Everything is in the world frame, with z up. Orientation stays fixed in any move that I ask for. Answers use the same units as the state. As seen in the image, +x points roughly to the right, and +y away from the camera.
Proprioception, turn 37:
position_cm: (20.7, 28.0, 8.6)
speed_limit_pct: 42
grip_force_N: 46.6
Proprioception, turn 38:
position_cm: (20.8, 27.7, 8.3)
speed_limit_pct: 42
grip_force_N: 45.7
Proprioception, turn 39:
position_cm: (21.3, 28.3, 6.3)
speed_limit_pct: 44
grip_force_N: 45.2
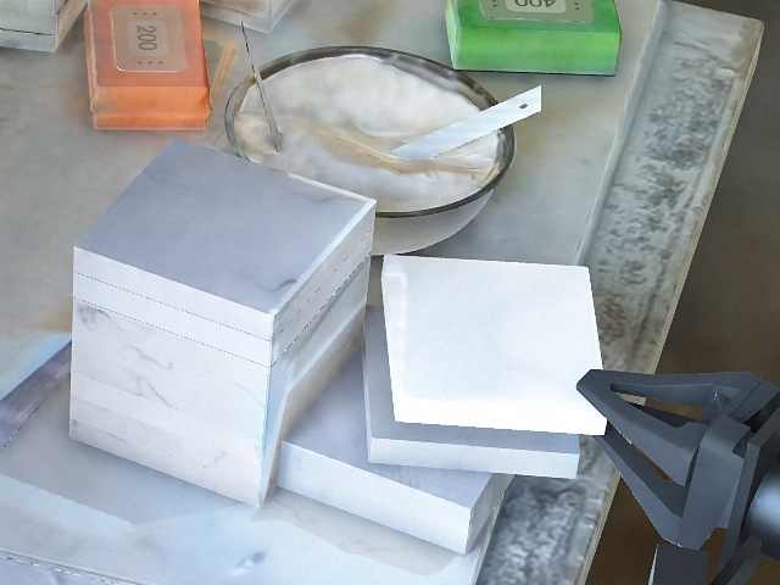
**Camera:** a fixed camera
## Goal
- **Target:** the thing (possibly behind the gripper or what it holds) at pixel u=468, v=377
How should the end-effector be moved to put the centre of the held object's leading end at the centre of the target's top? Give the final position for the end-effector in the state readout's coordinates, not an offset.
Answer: (20.4, 28.2, 4.9)
